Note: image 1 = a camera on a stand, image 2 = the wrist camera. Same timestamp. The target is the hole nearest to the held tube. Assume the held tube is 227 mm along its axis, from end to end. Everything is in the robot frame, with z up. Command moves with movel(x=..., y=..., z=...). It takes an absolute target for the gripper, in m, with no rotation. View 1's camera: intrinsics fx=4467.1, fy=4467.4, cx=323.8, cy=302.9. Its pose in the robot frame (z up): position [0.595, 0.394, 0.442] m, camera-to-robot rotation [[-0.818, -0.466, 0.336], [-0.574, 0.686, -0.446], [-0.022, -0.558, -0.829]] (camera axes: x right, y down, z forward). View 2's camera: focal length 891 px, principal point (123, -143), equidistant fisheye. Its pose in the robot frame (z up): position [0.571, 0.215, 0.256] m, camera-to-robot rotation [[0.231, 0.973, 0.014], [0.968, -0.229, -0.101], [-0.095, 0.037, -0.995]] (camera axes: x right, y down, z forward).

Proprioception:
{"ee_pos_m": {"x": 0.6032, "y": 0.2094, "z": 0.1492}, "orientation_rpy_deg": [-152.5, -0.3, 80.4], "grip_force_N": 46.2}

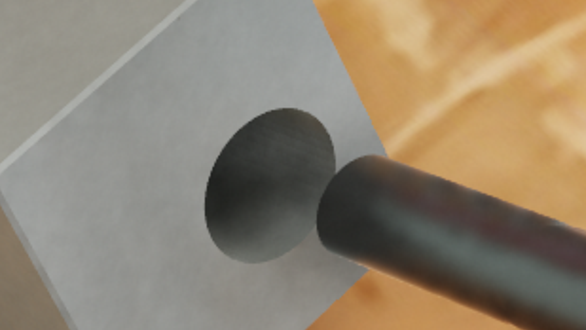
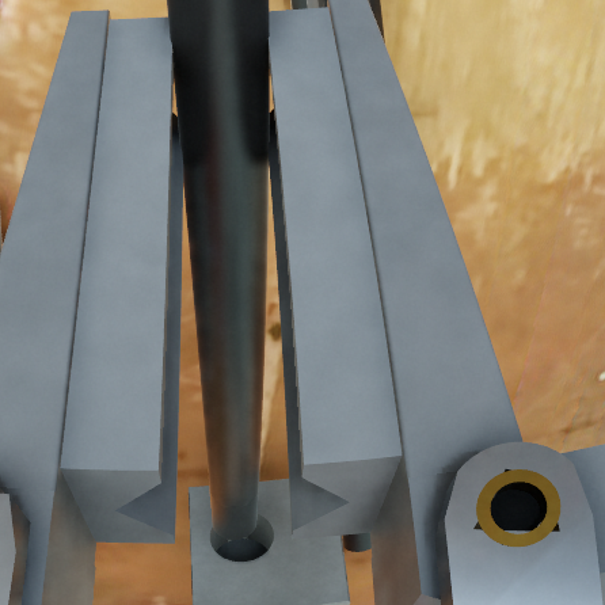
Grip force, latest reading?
46.2 N
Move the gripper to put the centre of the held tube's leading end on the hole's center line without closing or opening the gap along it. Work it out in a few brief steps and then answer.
Now at {"x": 0.6032, "y": 0.2094, "z": 0.1492}
Move by {"x": 0.0004, "y": 0.0018, "z": 0.0001}
x: 0.6032 + 0.0004 = 0.6036
y: 0.2094 + 0.0018 = 0.2112
z: 0.1492 + 0.0001 = 0.1493
Final answer: movel(x=0.6036, y=0.2112, z=0.1493)
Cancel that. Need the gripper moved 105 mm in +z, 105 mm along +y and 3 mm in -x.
movel(x=0.6002, y=0.3144, z=0.2542)
